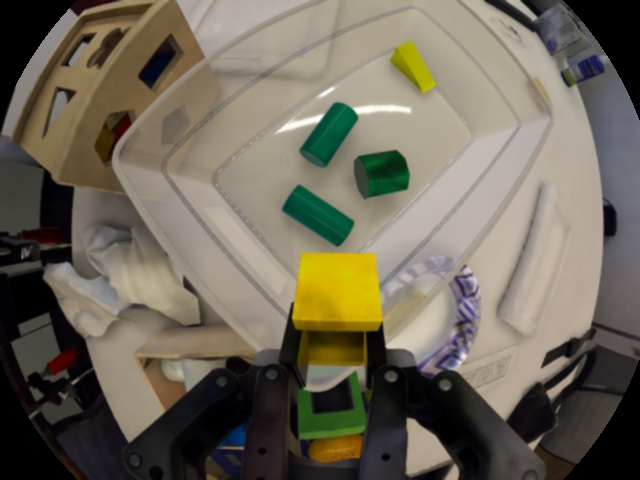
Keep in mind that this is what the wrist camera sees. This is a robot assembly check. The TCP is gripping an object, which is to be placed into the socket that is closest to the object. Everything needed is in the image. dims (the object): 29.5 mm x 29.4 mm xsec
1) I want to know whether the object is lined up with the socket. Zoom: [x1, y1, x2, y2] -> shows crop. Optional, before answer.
[230, 200, 490, 460]
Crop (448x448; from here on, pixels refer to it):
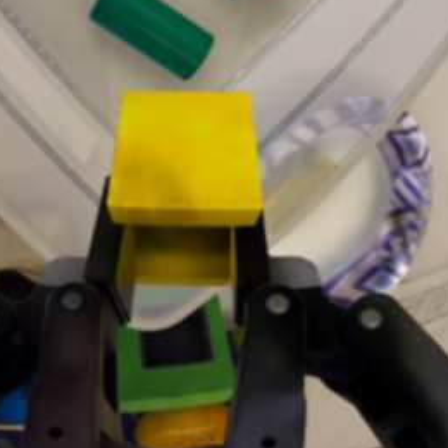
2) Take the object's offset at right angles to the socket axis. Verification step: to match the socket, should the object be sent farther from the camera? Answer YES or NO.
NO
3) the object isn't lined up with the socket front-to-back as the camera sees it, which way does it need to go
forward, toward the camera
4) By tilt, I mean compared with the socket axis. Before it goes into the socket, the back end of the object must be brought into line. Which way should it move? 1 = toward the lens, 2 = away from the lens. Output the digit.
2
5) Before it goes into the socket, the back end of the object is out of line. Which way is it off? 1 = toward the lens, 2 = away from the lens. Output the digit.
1
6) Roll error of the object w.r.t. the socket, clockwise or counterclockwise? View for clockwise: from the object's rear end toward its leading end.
Clockwise
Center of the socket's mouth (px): (174, 334)
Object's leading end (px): (182, 243)
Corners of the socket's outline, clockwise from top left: (139, 308), (202, 302), (212, 359), (144, 366)
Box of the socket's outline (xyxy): [139, 302, 212, 366]
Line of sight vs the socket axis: 20.2°
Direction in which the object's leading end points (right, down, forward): [0.04, 0.71, 0.71]
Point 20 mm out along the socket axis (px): (175, 319)
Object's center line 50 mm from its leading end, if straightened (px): (188, 128)
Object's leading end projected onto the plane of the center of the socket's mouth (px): (175, 326)
